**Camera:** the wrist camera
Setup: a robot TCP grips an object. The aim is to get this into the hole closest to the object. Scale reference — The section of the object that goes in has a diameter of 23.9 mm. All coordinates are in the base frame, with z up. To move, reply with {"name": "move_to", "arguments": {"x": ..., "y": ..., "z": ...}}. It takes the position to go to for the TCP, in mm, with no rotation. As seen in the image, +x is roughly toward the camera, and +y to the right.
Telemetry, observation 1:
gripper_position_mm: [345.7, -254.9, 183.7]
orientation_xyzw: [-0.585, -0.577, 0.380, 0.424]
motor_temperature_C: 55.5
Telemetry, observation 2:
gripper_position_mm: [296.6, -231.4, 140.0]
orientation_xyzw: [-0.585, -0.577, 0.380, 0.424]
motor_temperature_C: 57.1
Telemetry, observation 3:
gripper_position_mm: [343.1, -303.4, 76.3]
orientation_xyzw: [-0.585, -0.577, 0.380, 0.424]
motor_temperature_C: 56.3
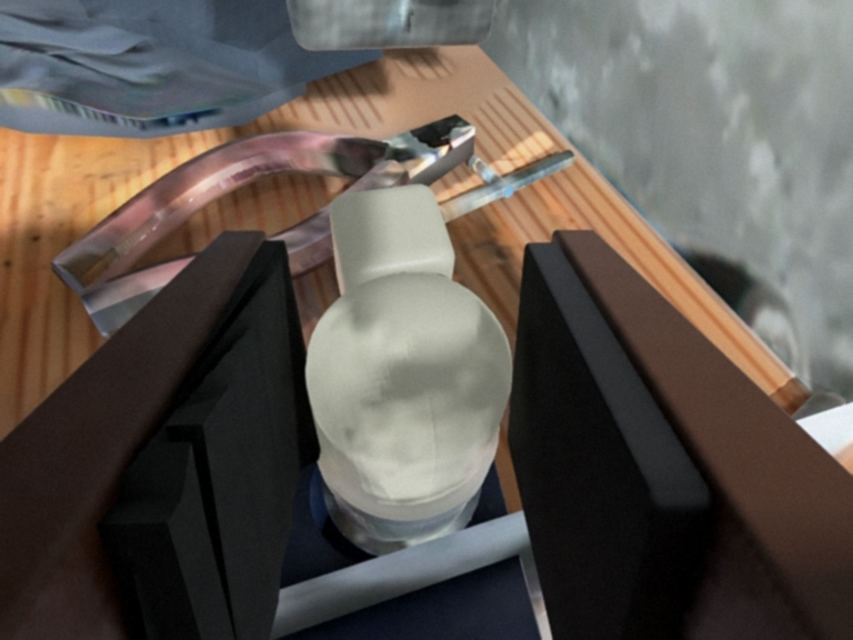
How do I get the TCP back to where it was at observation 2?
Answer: {"name": "move_to", "arguments": {"x": 296.6, "y": -231.4, "z": 140.0}}
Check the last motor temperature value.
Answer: 56.3 C
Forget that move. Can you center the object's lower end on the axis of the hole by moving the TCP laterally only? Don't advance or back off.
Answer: {"name": "move_to", "arguments": {"x": 341.4, "y": -305.3, "z": 76.3}}
